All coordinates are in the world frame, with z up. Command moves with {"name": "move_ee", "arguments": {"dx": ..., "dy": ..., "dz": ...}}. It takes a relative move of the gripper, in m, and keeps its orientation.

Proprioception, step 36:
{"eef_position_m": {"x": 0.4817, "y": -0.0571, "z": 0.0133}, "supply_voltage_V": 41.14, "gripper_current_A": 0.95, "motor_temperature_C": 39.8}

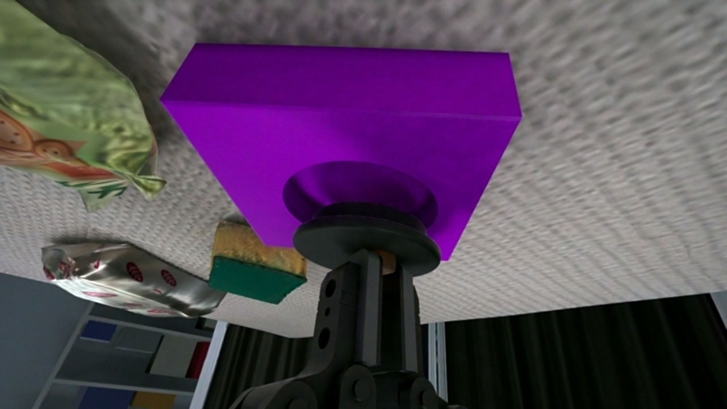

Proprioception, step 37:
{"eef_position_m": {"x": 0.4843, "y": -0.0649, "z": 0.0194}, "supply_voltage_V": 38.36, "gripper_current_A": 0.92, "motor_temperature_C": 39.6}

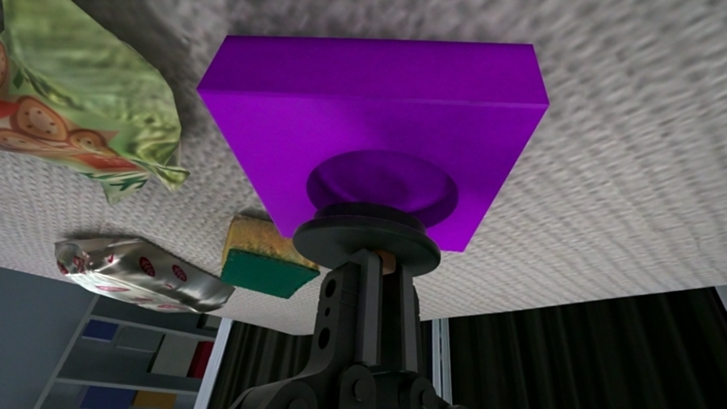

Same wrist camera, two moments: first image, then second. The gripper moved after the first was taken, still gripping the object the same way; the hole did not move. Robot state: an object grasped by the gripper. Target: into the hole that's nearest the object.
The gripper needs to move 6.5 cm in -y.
{"name": "move_ee", "arguments": {"dx": 0.0000, "dy": -0.0650, "dz": 0.0000}}
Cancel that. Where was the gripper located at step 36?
{"x": 0.4817, "y": -0.0571, "z": 0.0133}
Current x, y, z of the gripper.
{"x": 0.4843, "y": -0.0649, "z": 0.0194}
